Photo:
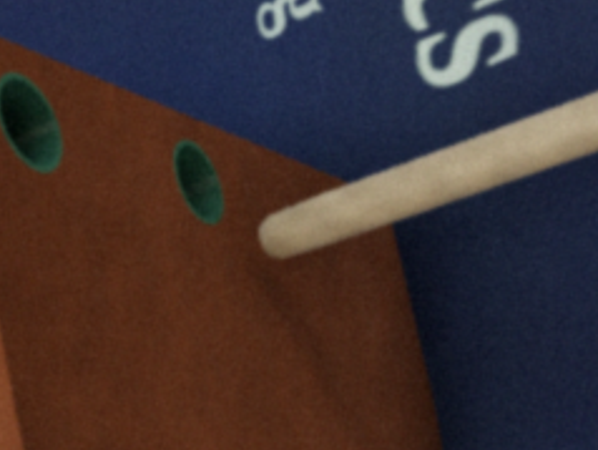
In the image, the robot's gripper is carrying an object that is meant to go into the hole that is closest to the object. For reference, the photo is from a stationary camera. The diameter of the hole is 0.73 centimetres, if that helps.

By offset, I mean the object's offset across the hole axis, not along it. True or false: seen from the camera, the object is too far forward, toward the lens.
False

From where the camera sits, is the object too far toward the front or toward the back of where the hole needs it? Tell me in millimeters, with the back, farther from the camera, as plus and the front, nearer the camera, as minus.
+4 mm

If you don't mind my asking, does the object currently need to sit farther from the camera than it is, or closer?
closer

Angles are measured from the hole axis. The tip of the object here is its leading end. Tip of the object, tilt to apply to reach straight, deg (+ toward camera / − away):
-4°

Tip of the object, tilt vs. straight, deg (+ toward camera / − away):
4°

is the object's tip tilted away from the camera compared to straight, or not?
no

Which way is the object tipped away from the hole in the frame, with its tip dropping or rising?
rising

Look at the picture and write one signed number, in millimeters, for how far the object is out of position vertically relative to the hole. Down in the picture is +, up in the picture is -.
+7 mm

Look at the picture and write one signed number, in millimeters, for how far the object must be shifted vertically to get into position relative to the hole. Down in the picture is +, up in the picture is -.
-7 mm

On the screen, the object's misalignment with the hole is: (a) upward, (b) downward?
(b) downward
